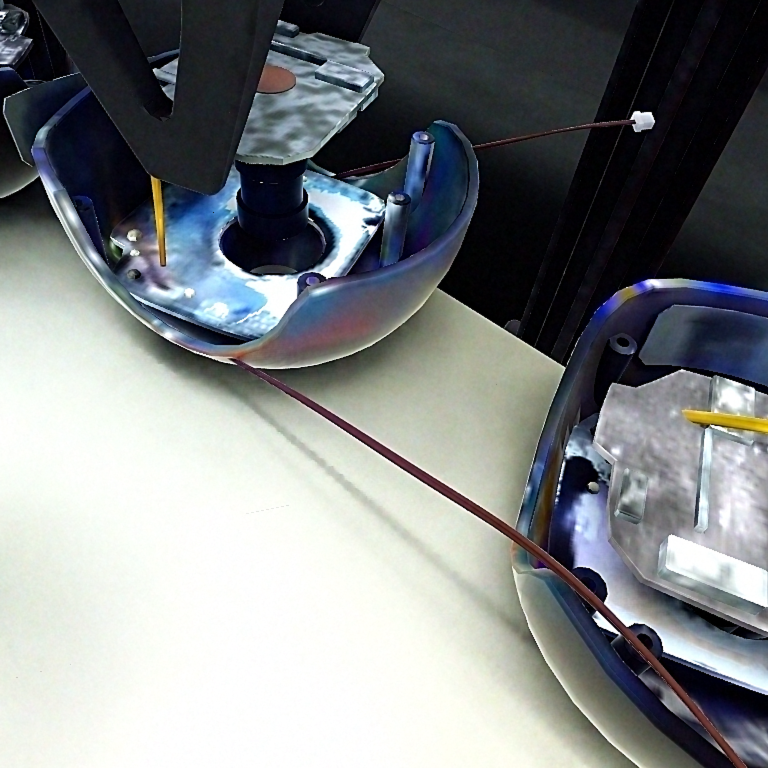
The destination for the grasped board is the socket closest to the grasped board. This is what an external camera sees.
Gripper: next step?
Move the grasped board 7.0 mm closer to the camera. Then slide it straight in.
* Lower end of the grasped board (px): (273, 220)
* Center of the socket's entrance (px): (272, 239)
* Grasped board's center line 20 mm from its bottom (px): (270, 141)
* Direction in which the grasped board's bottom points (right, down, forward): [-0.09, 0.64, 0.77]
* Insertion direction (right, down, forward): [-0.11, 0.64, 0.76]

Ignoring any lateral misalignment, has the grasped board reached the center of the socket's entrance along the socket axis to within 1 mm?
Yes
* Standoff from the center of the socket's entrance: 0.3 mm
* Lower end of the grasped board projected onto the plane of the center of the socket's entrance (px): (273, 221)
